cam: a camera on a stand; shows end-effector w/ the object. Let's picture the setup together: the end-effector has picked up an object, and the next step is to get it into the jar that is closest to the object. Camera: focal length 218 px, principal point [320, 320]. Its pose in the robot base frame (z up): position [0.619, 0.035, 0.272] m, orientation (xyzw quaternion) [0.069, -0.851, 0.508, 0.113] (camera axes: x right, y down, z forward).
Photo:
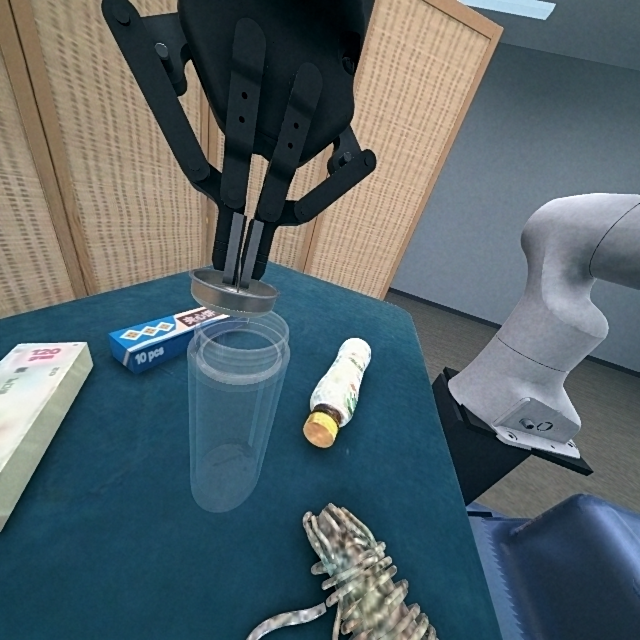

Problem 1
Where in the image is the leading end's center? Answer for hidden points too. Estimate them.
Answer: [233, 305]

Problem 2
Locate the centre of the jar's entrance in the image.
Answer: [246, 323]

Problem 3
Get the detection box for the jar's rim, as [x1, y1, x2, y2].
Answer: [200, 304, 285, 348]

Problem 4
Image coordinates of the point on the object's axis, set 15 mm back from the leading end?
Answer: [238, 282]

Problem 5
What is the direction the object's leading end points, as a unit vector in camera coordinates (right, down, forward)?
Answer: [-0.31, 0.91, 0.28]

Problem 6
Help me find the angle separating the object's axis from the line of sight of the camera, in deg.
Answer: 71

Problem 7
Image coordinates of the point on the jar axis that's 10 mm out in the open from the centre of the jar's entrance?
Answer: [247, 310]

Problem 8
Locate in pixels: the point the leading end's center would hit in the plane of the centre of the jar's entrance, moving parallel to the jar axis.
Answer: [231, 322]

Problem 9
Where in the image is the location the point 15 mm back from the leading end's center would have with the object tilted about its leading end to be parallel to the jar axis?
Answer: [235, 282]

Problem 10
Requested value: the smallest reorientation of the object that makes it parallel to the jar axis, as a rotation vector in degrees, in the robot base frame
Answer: [-11, 3, 0]

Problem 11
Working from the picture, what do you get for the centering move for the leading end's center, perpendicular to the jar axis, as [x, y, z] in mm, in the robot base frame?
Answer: [-8.4, -2.4, 0.0]

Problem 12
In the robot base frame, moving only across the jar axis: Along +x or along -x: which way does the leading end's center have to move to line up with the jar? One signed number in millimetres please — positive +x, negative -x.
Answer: -8.4

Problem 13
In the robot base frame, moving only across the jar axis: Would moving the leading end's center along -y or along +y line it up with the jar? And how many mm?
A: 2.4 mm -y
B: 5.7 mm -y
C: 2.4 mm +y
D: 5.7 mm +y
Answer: A

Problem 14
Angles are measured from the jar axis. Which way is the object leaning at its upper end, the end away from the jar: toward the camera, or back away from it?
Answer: Back away from it

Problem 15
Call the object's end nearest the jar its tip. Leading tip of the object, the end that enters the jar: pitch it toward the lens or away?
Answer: Away

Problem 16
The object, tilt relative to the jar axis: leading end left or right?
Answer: Left

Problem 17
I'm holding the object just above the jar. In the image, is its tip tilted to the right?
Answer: No

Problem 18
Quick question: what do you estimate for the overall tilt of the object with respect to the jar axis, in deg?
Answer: 11
